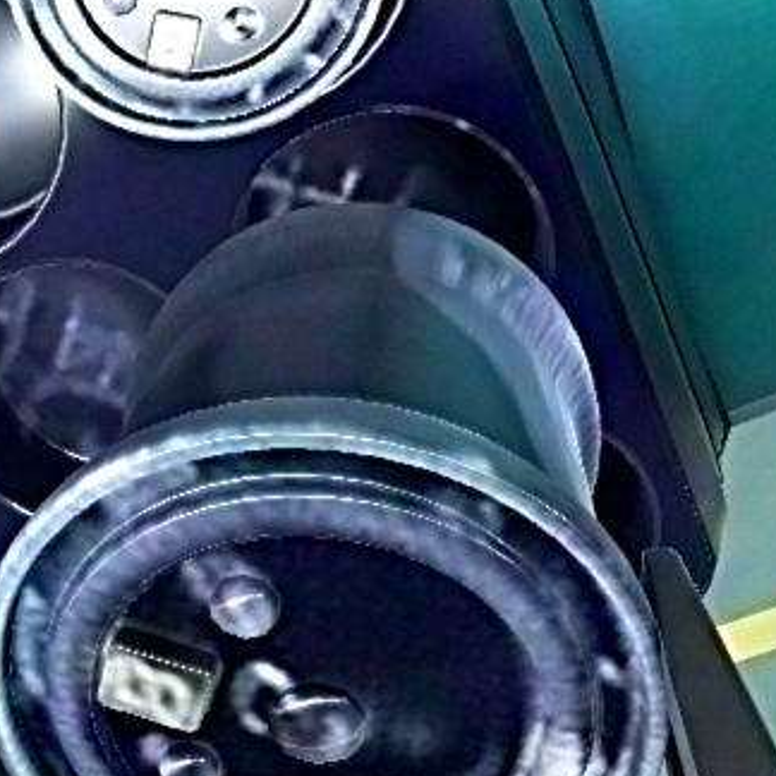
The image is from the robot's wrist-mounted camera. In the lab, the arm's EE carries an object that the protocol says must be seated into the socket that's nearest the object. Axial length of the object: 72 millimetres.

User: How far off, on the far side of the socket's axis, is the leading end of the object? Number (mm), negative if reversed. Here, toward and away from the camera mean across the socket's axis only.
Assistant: -5
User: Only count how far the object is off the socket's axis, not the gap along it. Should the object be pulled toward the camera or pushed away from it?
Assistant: pushed
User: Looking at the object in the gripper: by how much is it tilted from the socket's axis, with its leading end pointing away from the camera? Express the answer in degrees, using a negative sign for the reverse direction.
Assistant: 0
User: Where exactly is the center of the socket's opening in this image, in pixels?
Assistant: [385, 267]
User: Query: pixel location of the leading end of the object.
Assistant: [363, 420]
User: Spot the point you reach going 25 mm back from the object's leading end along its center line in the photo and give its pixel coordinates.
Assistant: [350, 504]
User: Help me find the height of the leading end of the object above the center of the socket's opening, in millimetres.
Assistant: 87 mm
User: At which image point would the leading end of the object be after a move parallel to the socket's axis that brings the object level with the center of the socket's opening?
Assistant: [385, 244]
